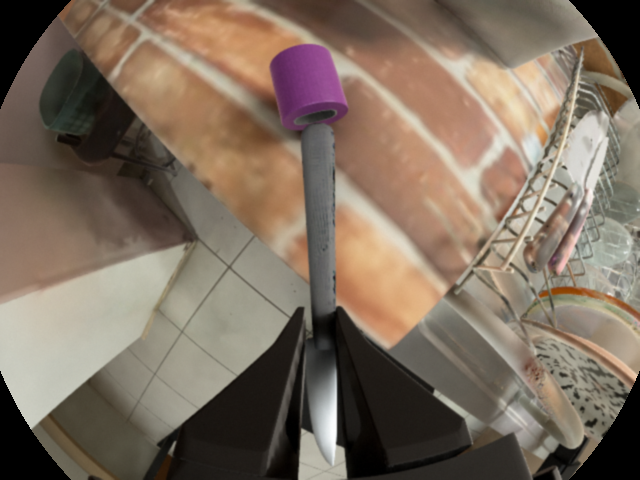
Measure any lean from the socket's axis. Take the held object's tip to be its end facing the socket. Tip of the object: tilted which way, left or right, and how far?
10.8° to the right
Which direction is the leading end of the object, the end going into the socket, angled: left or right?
right
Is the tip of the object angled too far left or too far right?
Too far right
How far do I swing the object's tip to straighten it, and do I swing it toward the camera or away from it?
8.4°, toward the camera
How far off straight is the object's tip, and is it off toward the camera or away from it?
8.4°, away from the camera
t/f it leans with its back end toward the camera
true
